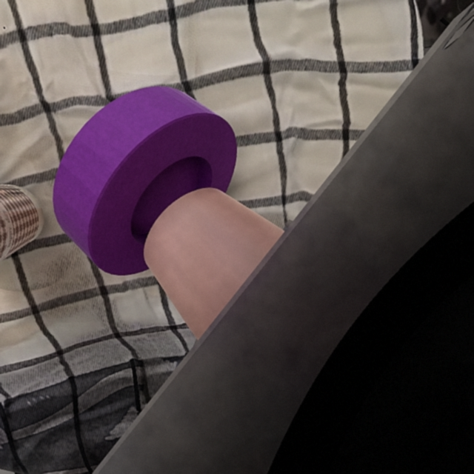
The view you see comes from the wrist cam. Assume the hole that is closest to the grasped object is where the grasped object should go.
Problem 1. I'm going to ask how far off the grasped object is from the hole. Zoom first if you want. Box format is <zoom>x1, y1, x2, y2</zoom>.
<zoom>50, 110, 310, 370</zoom>
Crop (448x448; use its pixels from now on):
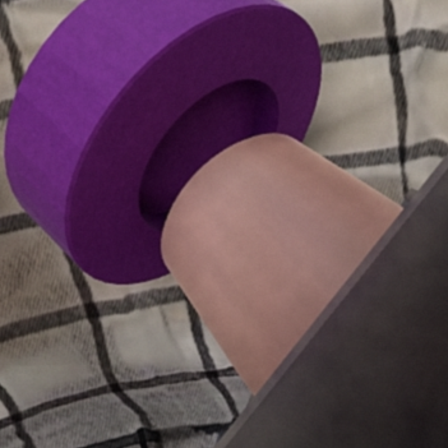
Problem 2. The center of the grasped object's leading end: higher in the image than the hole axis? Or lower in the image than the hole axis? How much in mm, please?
7.4 mm lower
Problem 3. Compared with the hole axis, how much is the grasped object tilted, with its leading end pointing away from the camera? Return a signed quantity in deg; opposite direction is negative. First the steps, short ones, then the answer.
If it were straight, the grasped object would be seen about 65° from end-on
It's seen about 57° from end-on
Its rear end leans 65 - 57 = 8° toward the camera, so its leading end points away from the camera
Answer: 8
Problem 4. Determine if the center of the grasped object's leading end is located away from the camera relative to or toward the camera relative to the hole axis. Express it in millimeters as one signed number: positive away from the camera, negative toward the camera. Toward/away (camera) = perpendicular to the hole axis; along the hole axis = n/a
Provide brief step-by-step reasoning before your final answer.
Leading end at (236, 206), hole at (215, 159)
Gap along the axis ≈ 18.5 mm
Pushed straight in, it lands at (198, 174)
Its miss has a component of 2.8 px toward the camera
Scale that way ≈ 1.51 px/mm
Offset = 2.8 / 1.51 = 1.9 mm
Answer: -1.9
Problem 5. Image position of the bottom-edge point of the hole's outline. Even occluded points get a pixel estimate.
(154, 229)
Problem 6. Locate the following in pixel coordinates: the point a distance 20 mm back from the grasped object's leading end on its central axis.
(275, 243)
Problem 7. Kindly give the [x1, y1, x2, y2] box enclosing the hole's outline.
[138, 79, 279, 231]
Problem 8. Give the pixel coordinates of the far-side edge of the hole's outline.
(245, 187)
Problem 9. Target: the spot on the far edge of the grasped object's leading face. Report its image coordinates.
(269, 233)
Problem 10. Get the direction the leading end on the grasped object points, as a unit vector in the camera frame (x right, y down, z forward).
[-0.68, -0.59, 0.44]
